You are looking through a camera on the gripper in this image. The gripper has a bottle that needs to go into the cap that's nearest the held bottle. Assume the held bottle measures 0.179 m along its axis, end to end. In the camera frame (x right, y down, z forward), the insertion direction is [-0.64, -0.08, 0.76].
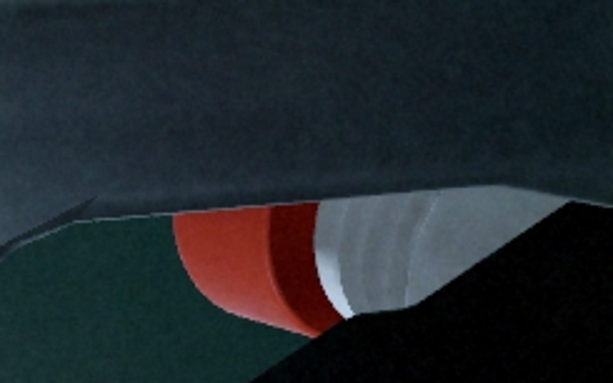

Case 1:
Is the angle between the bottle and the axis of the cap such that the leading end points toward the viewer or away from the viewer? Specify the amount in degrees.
away, 4°

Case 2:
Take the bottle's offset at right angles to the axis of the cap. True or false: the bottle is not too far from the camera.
True

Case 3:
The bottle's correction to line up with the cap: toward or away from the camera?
Away

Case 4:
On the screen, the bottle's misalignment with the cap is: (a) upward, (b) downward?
(a) upward

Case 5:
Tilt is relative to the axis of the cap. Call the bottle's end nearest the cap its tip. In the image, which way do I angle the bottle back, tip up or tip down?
Tip down

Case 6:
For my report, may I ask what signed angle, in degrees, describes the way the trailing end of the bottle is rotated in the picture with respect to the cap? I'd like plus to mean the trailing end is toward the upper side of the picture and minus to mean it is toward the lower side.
-8°

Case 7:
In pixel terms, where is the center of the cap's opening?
(357,220)

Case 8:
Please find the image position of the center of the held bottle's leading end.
(396,217)

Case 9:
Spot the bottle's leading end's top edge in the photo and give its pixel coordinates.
(426,111)

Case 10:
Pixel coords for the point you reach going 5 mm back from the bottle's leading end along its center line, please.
(425,229)

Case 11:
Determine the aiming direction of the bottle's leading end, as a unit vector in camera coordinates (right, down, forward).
[-0.56, -0.21, 0.80]

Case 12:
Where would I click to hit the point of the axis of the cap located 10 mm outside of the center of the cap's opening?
(417,232)

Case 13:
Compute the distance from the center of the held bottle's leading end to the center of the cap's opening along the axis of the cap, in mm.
15.3 mm

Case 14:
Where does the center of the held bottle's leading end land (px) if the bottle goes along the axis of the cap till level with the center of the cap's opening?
(301,199)

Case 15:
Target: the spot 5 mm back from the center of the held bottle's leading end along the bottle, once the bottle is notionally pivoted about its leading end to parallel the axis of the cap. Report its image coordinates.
(429,223)

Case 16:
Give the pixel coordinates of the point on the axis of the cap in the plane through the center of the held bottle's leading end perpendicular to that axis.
(451,238)
